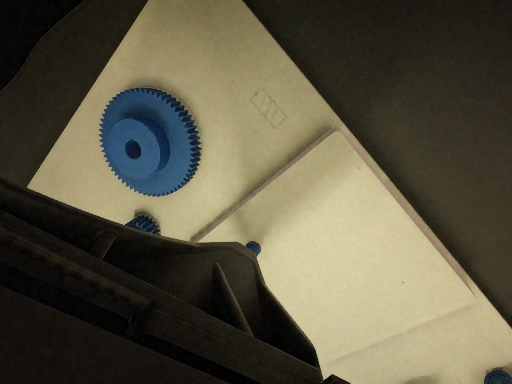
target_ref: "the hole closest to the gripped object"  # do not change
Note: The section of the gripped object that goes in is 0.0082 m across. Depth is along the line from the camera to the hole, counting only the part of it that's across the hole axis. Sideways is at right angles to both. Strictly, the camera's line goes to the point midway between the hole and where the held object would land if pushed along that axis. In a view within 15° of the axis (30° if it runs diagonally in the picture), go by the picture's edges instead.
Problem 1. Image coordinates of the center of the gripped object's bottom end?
x=252, y=249

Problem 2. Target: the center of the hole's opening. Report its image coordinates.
x=253, y=248

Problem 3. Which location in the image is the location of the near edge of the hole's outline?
x=256, y=242

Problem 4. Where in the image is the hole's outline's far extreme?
x=249, y=254

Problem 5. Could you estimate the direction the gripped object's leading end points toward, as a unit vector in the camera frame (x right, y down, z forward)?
[0.25, -0.26, 0.93]

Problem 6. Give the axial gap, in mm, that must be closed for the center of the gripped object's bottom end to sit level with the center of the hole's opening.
1.7 mm

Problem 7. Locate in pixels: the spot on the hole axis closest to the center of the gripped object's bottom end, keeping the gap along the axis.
x=252, y=249

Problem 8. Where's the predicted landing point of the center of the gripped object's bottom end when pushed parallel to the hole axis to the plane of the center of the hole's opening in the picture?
x=253, y=247

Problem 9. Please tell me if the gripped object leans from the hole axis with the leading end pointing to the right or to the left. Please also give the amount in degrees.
Can't tell exactly from this view: somewhere between 8° left and 20° right. I'd look again from closer, or from another side.

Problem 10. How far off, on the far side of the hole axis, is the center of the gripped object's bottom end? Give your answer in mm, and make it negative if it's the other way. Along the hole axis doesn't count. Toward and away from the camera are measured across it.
-0.4

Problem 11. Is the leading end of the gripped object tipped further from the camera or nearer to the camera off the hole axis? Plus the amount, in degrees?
Hard to tell from this view: somewhere between 4° nearer and 24° further. A closer look or another angle would help.
